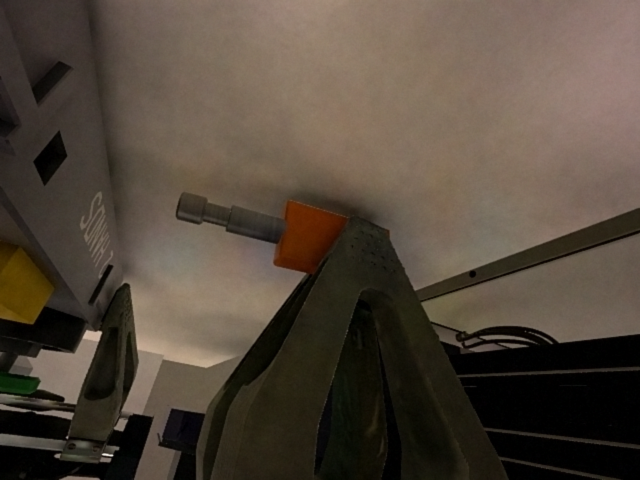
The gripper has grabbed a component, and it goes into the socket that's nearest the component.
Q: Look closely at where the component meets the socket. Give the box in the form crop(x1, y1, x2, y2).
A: crop(0, 0, 360, 360)
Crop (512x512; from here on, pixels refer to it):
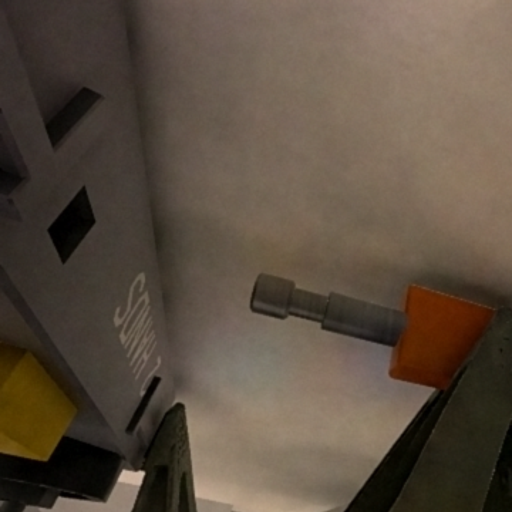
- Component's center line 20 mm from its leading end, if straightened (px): x=355, y=327
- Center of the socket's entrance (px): x=73, y=225
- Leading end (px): x=254, y=291
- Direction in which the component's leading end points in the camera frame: [-0.92, -0.24, -0.32]
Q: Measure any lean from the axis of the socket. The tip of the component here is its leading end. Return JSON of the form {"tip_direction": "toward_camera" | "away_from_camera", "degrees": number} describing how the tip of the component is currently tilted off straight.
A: {"tip_direction": "away_from_camera", "degrees": 2}
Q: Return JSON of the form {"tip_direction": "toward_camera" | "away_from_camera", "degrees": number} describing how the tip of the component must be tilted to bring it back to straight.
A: {"tip_direction": "toward_camera", "degrees": 2}
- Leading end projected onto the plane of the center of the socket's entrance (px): x=92, y=232
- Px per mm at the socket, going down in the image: 6.5
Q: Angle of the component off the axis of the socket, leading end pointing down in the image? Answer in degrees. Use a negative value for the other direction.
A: 6
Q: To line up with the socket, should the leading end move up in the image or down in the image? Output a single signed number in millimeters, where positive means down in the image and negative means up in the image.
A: 0
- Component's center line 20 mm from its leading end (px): x=358, y=318
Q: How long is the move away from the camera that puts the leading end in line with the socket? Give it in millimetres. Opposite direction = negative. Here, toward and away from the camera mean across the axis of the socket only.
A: -7
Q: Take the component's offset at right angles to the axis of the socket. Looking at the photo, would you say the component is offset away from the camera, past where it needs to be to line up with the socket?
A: Yes
